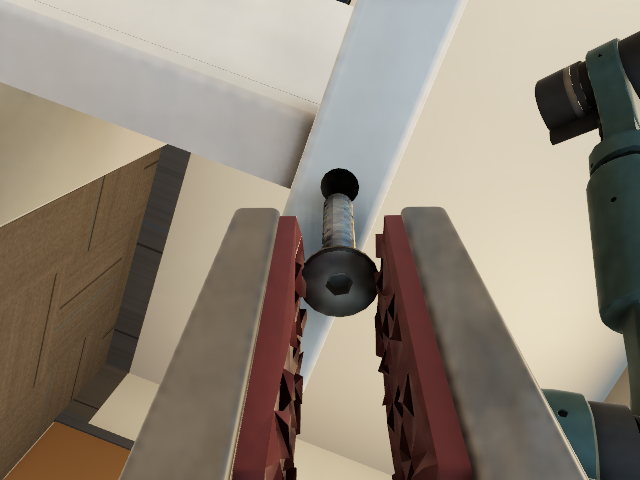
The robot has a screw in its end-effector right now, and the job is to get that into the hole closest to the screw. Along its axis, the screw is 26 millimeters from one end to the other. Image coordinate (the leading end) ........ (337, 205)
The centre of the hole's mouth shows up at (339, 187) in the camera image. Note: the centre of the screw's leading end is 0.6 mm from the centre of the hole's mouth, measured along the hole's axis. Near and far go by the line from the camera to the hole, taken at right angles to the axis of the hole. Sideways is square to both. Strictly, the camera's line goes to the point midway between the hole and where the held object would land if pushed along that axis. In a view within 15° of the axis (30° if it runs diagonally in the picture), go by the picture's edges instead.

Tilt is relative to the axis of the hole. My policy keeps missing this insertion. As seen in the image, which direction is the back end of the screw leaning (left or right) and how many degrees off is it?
Right, 8 degrees
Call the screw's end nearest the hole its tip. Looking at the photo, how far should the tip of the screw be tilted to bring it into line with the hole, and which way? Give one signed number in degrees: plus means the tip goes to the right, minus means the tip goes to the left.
8°
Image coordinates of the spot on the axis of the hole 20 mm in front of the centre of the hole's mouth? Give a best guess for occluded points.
(321, 230)
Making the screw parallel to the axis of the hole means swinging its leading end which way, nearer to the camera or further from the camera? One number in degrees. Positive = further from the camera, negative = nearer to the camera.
1
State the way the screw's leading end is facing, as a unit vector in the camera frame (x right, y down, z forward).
[0.02, -0.44, 0.90]
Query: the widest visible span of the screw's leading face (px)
29 px
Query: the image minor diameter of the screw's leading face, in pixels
26 px
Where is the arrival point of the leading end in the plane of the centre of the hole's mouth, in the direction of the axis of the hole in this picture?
(338, 204)
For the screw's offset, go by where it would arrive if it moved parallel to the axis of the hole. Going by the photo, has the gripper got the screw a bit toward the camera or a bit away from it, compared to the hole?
A bit away from the camera, 2.9 mm.
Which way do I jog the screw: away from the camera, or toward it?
toward
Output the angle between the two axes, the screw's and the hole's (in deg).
9°
